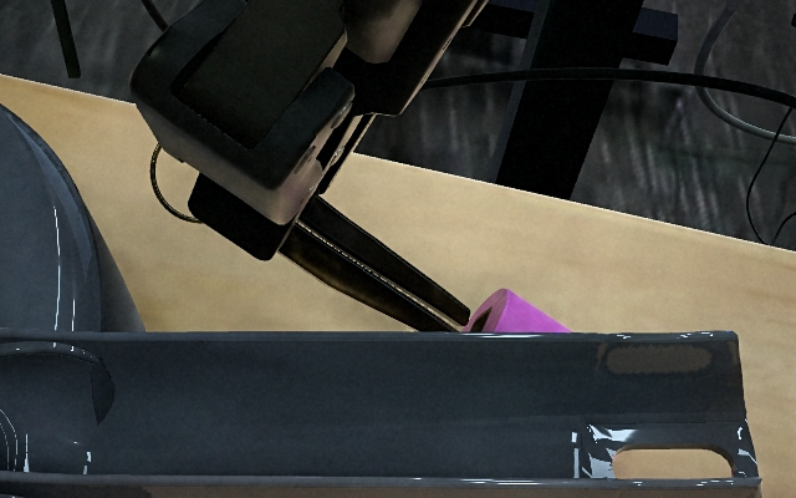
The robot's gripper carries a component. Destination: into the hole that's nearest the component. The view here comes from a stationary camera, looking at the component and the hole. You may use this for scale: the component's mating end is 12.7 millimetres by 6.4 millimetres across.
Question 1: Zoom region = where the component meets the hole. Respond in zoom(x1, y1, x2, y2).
zoom(310, 180, 550, 420)
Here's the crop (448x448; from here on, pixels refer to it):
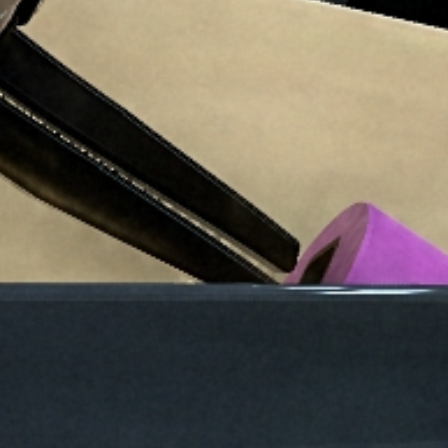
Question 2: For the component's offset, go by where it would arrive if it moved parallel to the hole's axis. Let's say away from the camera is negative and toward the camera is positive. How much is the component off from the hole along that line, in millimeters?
-2.3 mm
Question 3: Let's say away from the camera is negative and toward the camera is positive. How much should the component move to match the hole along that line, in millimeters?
+2.3 mm
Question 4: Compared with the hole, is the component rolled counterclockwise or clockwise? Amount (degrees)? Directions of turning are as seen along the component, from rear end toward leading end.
22 degrees clockwise
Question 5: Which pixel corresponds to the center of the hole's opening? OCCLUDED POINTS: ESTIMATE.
[301, 299]
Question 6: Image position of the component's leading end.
[285, 286]
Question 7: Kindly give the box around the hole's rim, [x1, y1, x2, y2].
[267, 247, 334, 353]
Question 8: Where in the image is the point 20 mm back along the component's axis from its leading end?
[151, 195]
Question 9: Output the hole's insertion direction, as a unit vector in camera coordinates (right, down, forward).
[0.83, 0.54, 0.15]
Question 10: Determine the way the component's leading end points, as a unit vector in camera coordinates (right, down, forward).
[0.82, 0.55, 0.16]
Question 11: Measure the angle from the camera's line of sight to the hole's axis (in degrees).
77
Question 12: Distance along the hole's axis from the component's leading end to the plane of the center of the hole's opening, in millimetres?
2.1 mm
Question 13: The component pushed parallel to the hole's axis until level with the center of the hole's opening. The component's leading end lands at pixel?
[299, 295]
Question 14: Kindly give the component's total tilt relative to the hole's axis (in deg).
1
